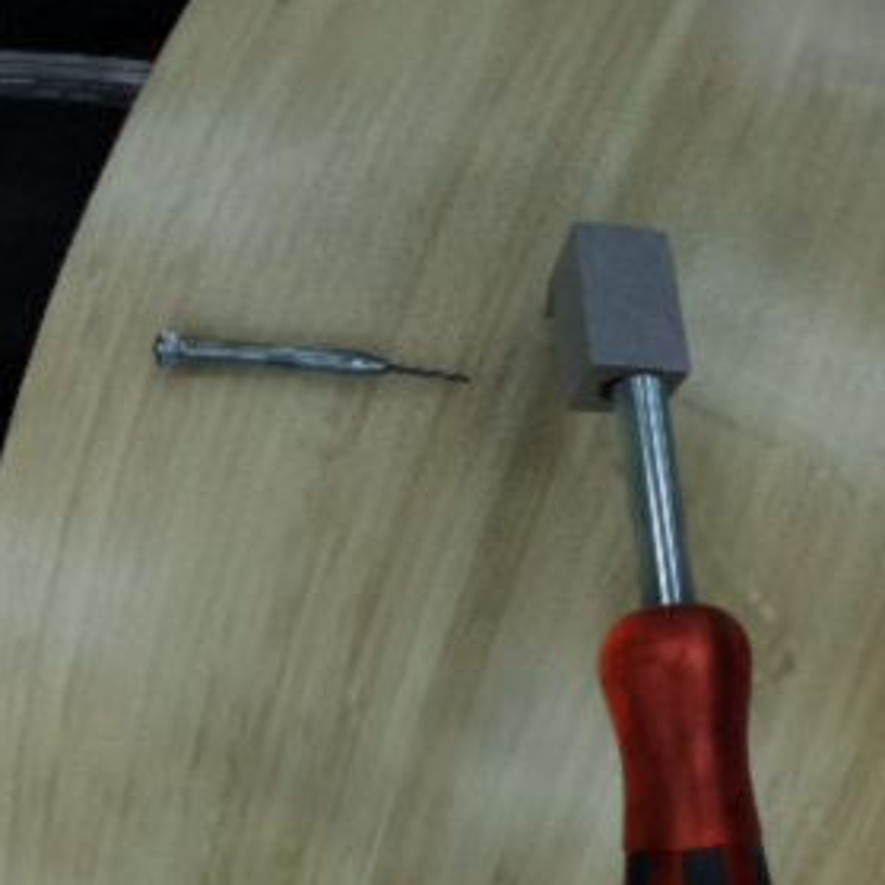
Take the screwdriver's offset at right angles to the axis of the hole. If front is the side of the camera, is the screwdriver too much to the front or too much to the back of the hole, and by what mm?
Too much to the front, 6.8 mm.
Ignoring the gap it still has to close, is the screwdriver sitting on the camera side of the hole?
Yes
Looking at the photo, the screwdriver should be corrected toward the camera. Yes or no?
No
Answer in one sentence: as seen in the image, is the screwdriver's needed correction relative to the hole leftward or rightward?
Its needed correction is leftward.
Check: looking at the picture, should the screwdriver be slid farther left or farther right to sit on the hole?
Farther left
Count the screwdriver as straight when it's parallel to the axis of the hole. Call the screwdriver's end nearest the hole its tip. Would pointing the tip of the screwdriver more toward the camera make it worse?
Yes
